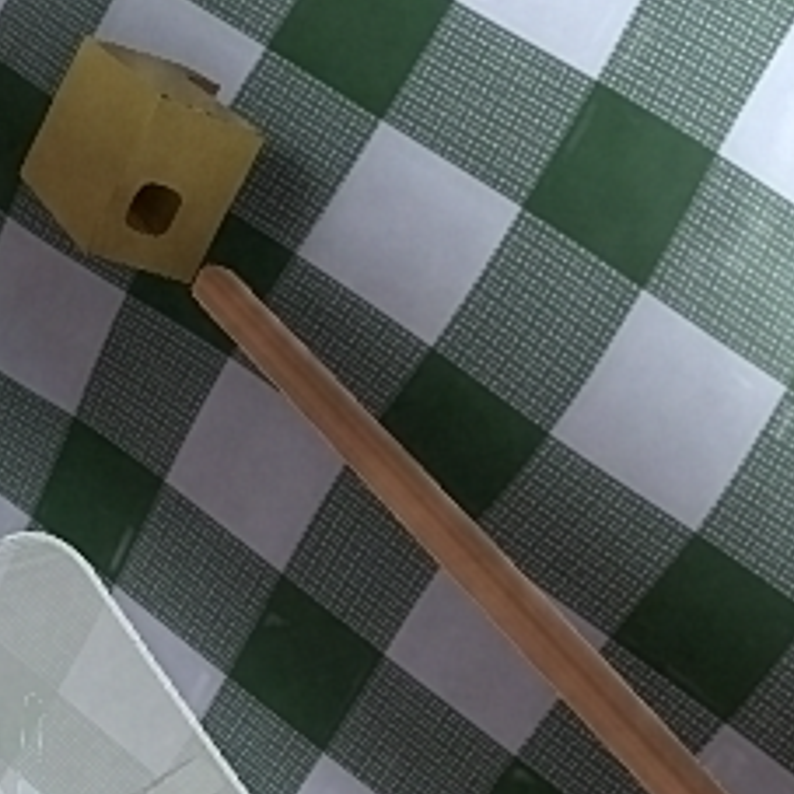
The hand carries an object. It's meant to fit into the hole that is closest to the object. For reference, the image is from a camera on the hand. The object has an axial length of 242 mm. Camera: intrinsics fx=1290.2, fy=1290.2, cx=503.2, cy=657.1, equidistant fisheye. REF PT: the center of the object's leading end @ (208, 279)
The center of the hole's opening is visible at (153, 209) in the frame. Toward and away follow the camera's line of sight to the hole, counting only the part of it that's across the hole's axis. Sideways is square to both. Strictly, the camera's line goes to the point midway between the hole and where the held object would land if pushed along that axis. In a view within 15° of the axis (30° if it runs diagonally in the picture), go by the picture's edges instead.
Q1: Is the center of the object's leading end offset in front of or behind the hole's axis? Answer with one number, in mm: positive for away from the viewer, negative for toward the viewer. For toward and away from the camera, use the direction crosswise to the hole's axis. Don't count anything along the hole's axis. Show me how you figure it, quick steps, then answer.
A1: Leading end at (208, 279), hole at (153, 209)
Gap along the axis ≈ 20.8 mm
Pushed straight in, it lands at (159, 229)
Its miss has a component of 18.1 px away from the viewer
Scale that way ≈ 4.98 px/mm
Offset = 18.1 / 4.98 = 3.6 mm
Final answer: 3.6

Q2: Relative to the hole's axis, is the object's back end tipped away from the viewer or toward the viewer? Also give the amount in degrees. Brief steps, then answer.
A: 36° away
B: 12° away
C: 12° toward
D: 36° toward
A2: Leading end at (208, 279)
50 mm back along its center line: (396, 478)
If it were straight, that would be at (364, 440)
The difference has a component of 56.6 px away from the viewer
At about 5.25 px/mm, that's 56.6 / 5.25 = 10.8 mm
Its back end leans asin(10.8 / 50) = 12° that way, so its leading end points toward the viewer
Final answer: B

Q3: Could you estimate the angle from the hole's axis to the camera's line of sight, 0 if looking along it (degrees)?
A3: 31

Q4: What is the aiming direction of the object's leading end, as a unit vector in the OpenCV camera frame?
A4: [-0.63, -0.69, 0.36]
